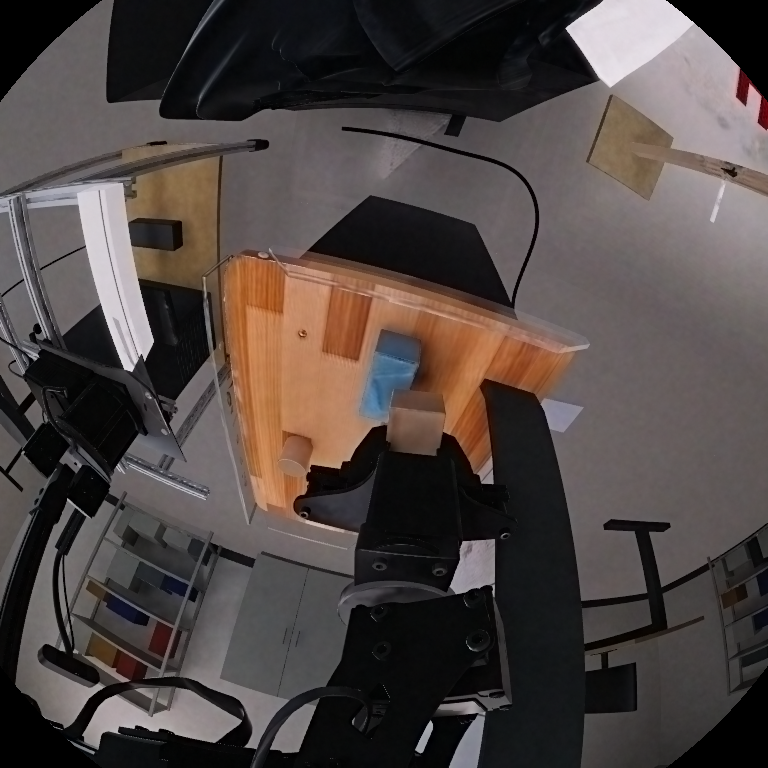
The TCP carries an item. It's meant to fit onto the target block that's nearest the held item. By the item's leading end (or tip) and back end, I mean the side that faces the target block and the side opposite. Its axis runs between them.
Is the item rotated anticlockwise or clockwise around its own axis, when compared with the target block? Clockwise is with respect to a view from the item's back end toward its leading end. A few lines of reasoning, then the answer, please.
Across its leading end, its midline runs from (388, 433) to (435, 438)
Matched to the target block, that would run from (389, 429) to (434, 442)
So it's rolled about 11° anticlockwise
Answer: anticlockwise
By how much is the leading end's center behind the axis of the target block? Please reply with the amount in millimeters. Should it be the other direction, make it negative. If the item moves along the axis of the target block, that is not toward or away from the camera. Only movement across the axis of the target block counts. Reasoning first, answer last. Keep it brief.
Leading end at (412, 436), target block at (385, 392)
Gap along the axis ≈ 27.8 mm
Pushed straight on, it lands at (415, 404)
Its miss has a component of 8.0 px away from the viewer
Scale that way ≈ 1.07 px/mm
Offset = 8.0 / 1.07 = 7.5 mm
Answer: 7.5
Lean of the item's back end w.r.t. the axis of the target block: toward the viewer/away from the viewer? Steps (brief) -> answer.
If it were straight, the item would be seen about 50° from end-on
It's seen about 28° from end-on
Its back end leans 50 - 28 = 22° toward the viewer, so its leading end points away from the viewer
Answer: toward
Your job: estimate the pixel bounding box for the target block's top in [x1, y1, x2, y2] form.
[356, 351, 420, 426]
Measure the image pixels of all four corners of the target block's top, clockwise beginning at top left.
(374, 351), (420, 363), (395, 426), (356, 416)
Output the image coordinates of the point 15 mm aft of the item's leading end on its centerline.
(411, 448)
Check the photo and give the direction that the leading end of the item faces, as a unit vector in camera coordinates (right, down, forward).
[0.11, -0.33, 0.94]
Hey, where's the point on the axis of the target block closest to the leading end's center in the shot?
(379, 423)
